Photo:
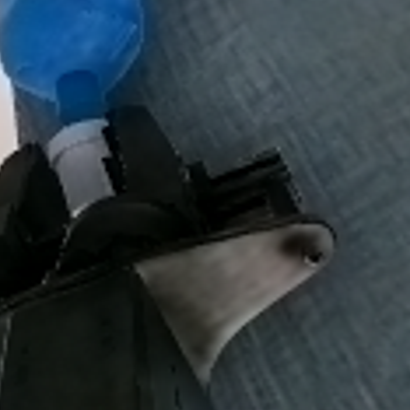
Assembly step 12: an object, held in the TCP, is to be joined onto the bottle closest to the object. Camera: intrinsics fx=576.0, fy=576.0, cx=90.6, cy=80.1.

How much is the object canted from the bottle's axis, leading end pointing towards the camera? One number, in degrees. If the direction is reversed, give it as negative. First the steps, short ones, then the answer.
If it were straight, the object would be seen about 58° from end-on
It's seen about 62° from end-on
Its back end leans 62 - 58 = 4° farther from the camera, so its leading end points closer to the camera
Answer: 4
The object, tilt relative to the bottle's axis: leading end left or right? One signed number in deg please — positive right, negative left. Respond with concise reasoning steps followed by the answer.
Leading end at [88, 140]
10 mm back along its center line: [95, 169]
If it were straight, that would be at [93, 169]
The difference has a component of 1.7 px right
At about 3.33 px/mm, that's 1.7 / 3.33 = 0.5 mm
Its back end leans asin(0.5 / 10) = 3° that way, so its leading end points left
Answer: -3
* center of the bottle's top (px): [83, 115]
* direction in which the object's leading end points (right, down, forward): [-0.22, -0.80, 0.56]
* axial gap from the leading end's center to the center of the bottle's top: 8.0 mm
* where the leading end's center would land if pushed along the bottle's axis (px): [84, 119]
